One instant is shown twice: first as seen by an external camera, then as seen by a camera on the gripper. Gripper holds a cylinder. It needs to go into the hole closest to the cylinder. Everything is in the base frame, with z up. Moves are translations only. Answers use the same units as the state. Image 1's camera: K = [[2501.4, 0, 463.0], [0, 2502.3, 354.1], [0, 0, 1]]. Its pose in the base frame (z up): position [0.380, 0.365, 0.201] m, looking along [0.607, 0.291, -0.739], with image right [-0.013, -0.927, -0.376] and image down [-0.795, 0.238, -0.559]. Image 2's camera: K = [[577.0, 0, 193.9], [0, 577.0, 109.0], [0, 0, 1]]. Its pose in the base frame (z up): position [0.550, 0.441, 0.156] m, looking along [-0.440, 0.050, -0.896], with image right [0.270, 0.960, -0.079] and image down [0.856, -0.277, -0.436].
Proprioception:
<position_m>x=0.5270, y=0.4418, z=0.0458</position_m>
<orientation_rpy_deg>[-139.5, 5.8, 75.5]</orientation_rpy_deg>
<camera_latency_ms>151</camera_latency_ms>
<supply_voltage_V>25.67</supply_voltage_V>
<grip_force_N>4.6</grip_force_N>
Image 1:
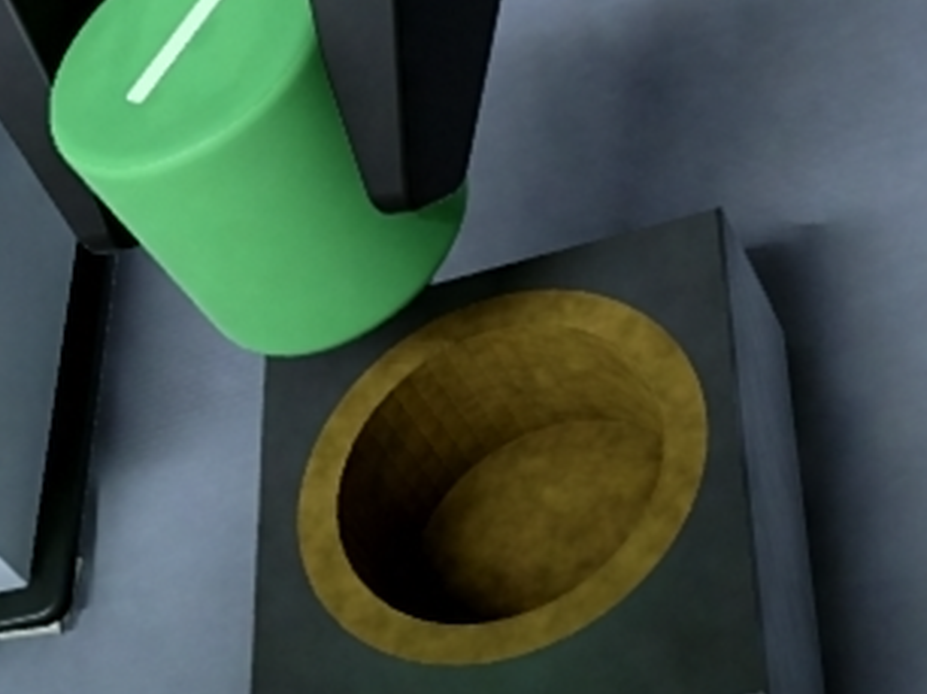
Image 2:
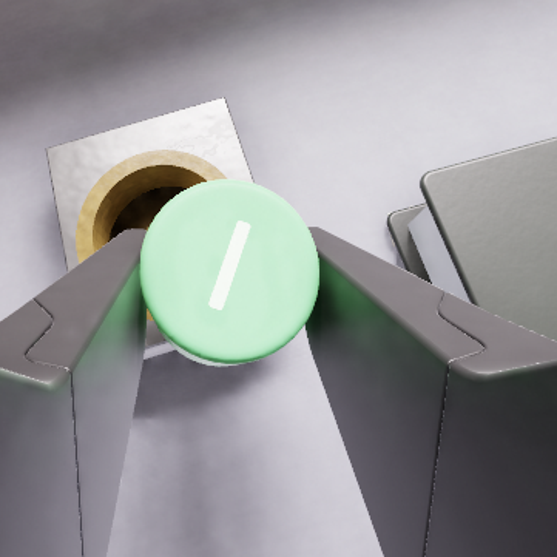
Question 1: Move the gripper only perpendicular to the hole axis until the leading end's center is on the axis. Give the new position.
x=0.5077, y=0.4323, z=0.0458
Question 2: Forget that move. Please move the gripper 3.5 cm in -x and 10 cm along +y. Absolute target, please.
x=0.4920, y=0.5418, z=0.0458
